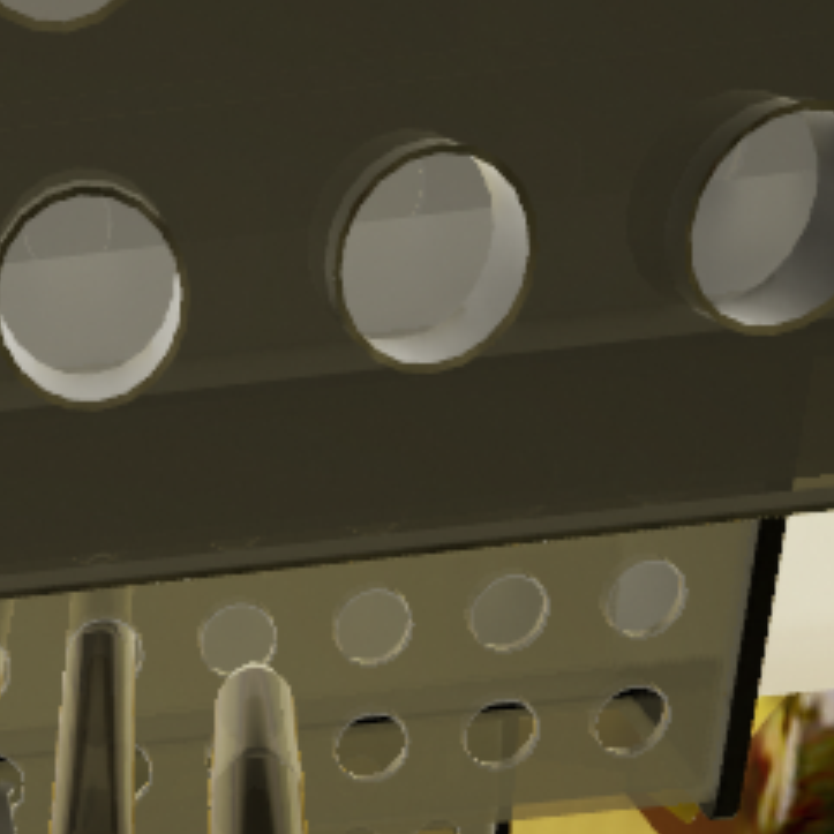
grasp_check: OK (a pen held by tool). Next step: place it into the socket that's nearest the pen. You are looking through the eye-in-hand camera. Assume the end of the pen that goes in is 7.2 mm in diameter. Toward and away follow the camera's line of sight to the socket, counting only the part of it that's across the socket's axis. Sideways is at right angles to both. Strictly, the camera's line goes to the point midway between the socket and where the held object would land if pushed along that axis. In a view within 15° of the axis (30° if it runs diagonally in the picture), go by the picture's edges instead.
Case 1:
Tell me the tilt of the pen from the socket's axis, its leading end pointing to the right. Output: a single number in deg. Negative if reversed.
5
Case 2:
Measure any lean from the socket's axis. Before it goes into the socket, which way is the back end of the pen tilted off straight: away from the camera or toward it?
The back end is tilted 7° toward the camera.
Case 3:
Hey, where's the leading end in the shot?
x=253, y=674
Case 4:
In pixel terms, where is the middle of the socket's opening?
x=238, y=642
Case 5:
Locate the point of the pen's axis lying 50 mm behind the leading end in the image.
x=256, y=787
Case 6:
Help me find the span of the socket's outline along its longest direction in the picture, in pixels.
74 px
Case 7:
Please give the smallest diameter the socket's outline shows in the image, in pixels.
68 px
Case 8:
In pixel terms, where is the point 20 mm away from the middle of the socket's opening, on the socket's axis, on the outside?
x=254, y=688
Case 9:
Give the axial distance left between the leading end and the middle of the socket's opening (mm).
16.4 mm
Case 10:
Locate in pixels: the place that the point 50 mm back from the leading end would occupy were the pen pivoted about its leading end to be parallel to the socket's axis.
x=304, y=820
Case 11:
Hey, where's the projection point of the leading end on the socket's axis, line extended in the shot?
x=251, y=680
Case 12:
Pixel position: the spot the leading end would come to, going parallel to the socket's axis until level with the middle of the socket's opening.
x=240, y=637
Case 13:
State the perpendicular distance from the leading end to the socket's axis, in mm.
0.9 mm
